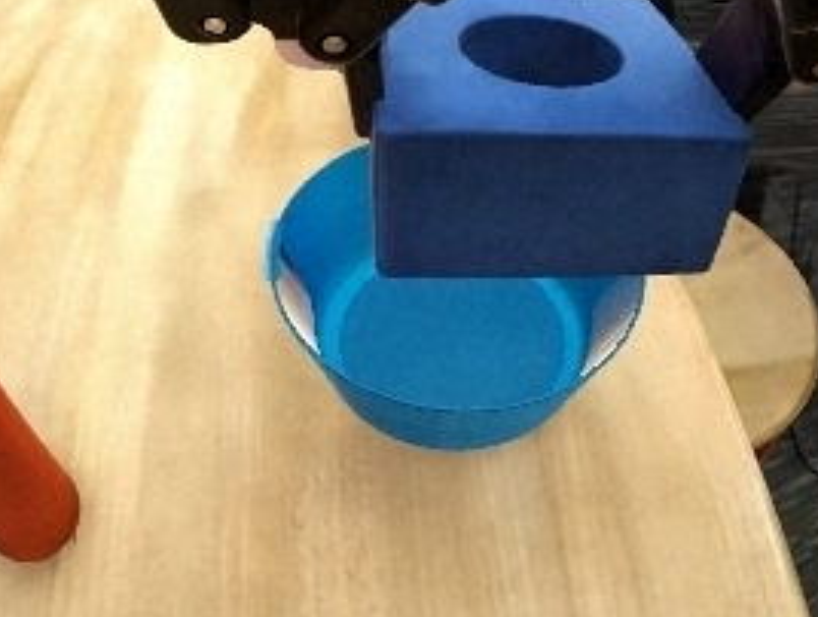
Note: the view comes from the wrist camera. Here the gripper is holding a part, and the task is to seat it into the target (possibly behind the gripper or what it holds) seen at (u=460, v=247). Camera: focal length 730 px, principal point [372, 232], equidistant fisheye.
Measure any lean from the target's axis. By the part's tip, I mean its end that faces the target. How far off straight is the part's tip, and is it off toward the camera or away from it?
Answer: 7°, toward the camera

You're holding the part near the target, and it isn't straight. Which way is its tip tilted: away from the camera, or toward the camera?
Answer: toward

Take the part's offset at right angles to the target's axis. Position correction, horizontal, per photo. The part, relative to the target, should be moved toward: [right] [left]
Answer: Left

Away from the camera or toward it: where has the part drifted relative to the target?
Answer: Toward it

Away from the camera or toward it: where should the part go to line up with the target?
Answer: Away from it

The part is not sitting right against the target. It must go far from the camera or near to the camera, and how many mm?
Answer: Far from the camera, by 16.9 mm.
